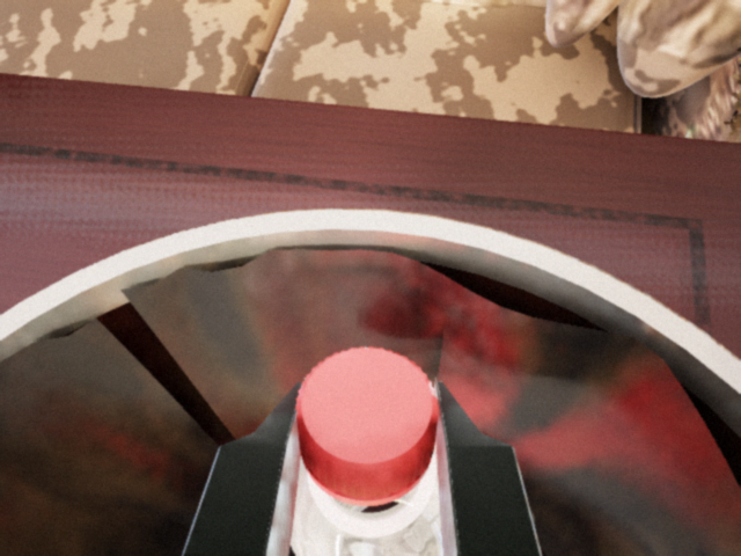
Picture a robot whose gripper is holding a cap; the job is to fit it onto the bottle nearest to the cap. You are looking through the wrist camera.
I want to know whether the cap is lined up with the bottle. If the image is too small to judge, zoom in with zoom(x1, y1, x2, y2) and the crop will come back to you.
zoom(270, 300, 520, 550)
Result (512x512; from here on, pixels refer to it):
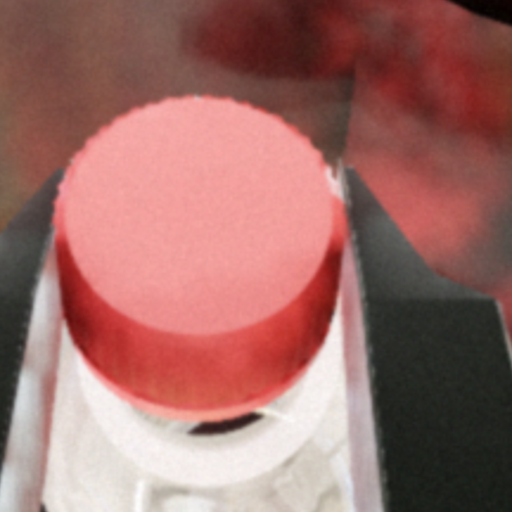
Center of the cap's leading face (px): (198, 287)
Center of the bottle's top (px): (208, 342)
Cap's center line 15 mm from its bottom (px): (198, 220)
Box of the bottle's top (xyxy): [76, 214, 340, 482]
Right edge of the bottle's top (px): (341, 340)
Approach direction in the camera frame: [0.05, 0.49, 0.87]
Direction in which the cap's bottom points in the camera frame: [0.00, 0.65, 0.76]
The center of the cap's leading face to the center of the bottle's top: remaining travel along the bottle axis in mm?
Unclear when looking along the axis: roughly 2 to 20 mm. A side view would help.
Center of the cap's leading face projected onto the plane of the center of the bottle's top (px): (206, 323)
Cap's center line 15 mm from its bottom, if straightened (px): (190, 248)
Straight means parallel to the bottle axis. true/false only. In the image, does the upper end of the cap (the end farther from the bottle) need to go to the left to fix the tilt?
true
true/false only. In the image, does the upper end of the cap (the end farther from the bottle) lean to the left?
false
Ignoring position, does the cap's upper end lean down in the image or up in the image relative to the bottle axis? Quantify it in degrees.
Up, 12 degrees
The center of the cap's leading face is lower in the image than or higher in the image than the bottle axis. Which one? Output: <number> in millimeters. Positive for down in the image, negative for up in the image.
-2.2
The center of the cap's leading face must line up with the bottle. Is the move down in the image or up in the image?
Down
